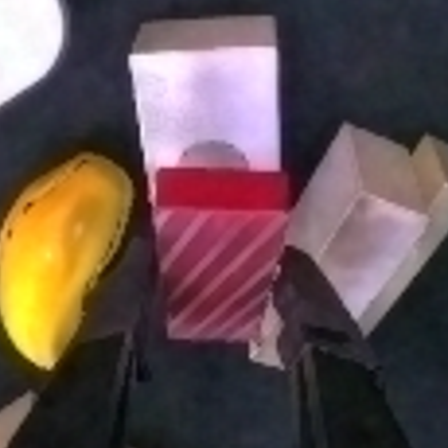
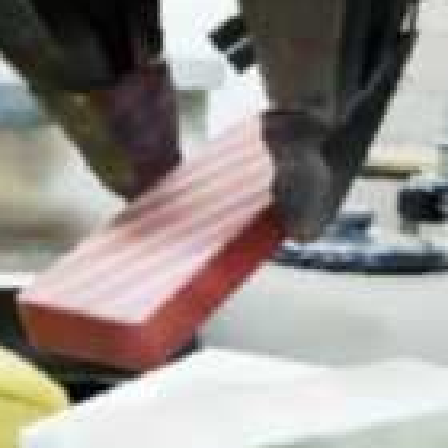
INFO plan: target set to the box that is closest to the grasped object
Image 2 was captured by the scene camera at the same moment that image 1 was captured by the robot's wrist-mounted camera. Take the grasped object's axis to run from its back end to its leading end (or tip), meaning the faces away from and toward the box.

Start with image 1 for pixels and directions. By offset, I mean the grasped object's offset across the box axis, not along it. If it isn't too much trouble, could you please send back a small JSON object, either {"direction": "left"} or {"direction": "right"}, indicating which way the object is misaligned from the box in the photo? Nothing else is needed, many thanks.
{"direction": "right"}

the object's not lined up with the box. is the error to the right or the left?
to the right

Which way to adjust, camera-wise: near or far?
Near.

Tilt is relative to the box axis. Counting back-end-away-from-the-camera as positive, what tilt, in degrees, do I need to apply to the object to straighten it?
-24 degrees

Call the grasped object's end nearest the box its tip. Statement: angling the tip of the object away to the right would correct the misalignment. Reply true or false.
true

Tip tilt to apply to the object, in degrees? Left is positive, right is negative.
-2°

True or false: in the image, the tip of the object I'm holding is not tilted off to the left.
False
